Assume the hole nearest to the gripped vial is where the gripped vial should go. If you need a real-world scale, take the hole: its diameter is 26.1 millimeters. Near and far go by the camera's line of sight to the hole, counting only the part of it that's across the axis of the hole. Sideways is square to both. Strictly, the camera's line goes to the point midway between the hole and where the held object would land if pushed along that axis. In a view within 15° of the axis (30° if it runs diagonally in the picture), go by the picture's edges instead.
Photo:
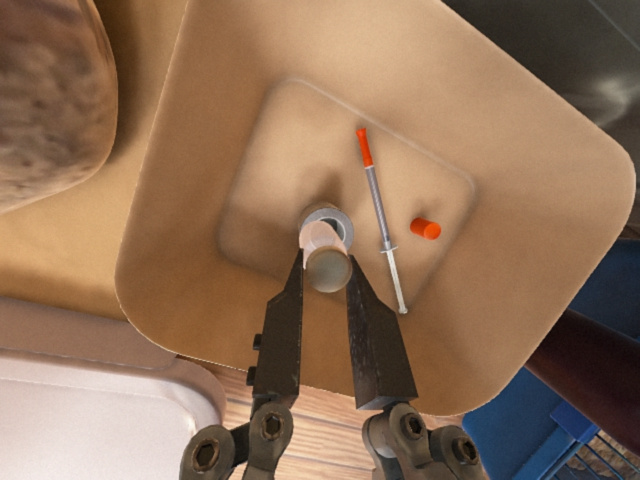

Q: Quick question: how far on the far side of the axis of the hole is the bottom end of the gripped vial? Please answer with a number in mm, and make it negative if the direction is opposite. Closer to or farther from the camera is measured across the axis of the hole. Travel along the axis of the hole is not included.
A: -9.5
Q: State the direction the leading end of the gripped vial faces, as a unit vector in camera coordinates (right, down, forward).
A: [-0.11, -0.29, 0.95]
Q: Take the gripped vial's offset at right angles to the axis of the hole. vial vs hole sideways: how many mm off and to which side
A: 7.0 mm, left
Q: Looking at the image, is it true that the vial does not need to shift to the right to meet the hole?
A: No
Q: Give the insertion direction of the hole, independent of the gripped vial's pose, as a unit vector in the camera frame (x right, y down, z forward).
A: [-0.12, -0.27, 0.95]
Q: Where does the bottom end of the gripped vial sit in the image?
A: (317, 237)
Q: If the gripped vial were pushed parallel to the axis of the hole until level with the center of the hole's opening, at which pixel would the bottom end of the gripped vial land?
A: (313, 228)
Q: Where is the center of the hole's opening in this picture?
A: (327, 235)
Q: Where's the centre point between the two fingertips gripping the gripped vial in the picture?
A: (324, 253)
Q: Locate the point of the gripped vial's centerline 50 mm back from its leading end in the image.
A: (329, 270)
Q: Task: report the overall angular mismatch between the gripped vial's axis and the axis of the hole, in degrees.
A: 1.0°
